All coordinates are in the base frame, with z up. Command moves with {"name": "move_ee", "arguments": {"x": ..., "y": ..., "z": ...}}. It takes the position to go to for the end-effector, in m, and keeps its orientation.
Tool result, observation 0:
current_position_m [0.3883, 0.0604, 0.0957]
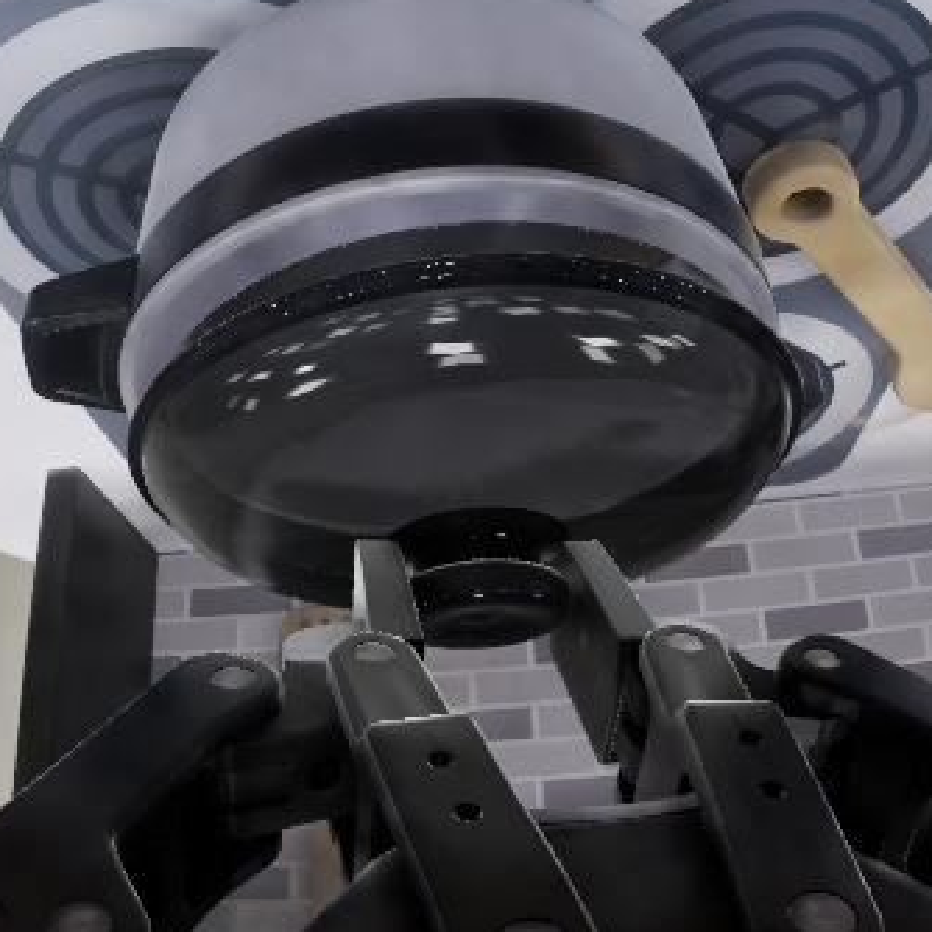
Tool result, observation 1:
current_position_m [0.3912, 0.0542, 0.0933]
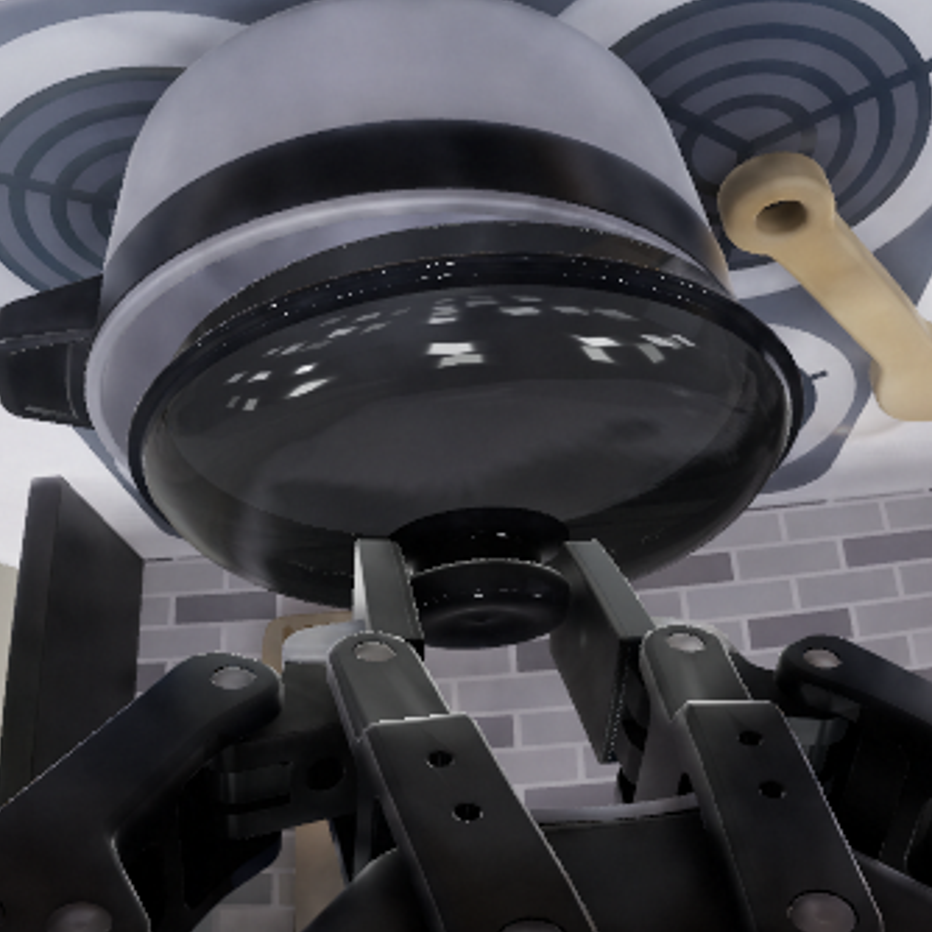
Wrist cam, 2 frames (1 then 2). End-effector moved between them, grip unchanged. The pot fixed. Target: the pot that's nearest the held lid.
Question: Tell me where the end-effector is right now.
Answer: [0.3912, 0.0542, 0.0933]
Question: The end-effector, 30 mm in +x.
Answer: {"name": "move_ee", "arguments": {"x": 0.4212, "y": 0.0542, "z": 0.0933}}
